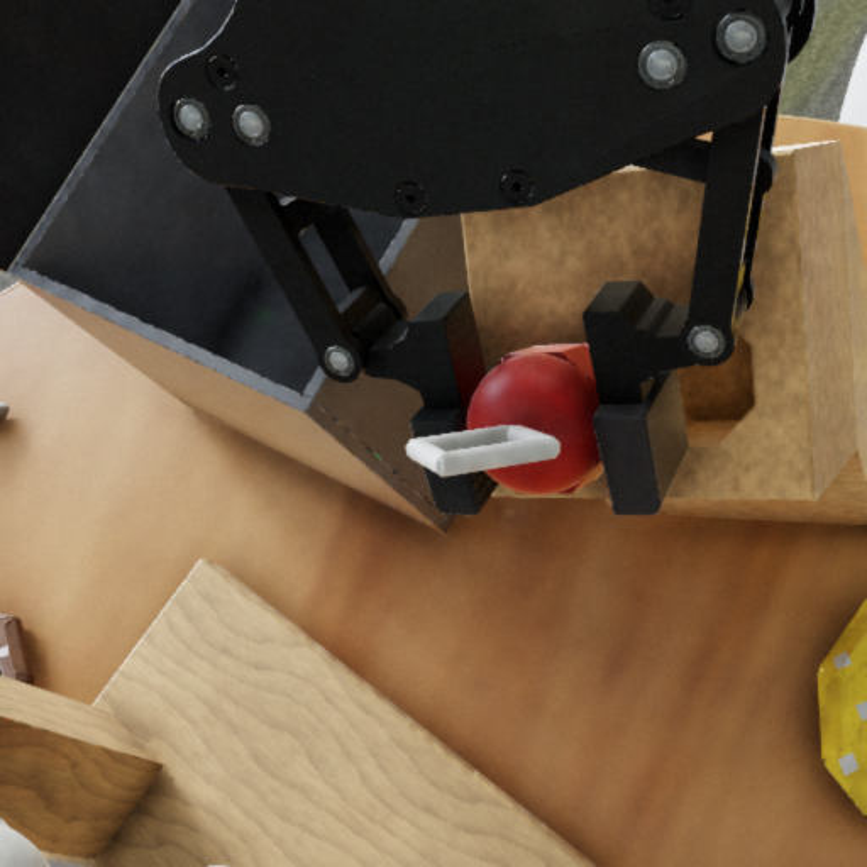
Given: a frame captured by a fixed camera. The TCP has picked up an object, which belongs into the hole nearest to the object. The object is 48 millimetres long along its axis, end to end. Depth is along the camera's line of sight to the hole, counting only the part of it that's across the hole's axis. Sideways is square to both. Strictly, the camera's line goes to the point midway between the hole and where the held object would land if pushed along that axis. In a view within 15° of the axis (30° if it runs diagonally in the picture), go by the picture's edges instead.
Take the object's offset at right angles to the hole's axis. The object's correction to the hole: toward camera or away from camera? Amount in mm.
Toward camera, 17.1 mm.

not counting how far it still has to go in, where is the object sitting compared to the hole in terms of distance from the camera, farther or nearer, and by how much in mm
farther, 17.1 mm

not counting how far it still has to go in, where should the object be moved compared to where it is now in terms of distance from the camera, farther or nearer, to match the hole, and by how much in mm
nearer, 17.1 mm

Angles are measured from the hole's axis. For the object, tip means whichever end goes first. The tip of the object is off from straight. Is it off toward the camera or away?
away

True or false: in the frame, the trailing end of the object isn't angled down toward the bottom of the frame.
True
